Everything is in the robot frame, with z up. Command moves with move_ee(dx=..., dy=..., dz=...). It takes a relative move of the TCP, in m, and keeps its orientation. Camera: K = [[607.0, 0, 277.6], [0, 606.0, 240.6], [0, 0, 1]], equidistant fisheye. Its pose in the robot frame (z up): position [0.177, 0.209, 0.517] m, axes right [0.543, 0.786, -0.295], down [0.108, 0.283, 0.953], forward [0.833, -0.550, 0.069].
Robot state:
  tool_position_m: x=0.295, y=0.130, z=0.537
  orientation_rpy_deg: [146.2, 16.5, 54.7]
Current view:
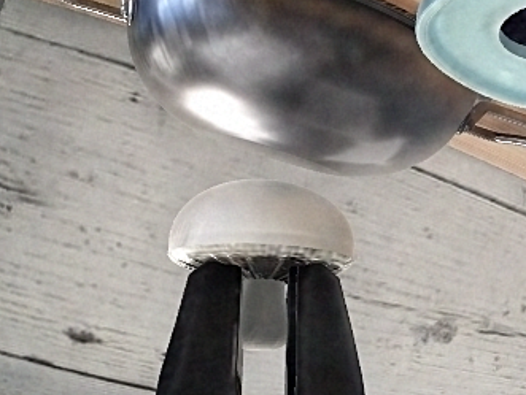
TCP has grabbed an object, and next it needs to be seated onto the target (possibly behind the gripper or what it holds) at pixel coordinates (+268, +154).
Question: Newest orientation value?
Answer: [146.2, 16.5, 54.7]

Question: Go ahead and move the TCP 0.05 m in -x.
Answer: move_ee(dx=-0.050, dy=0.000, dz=0.000)
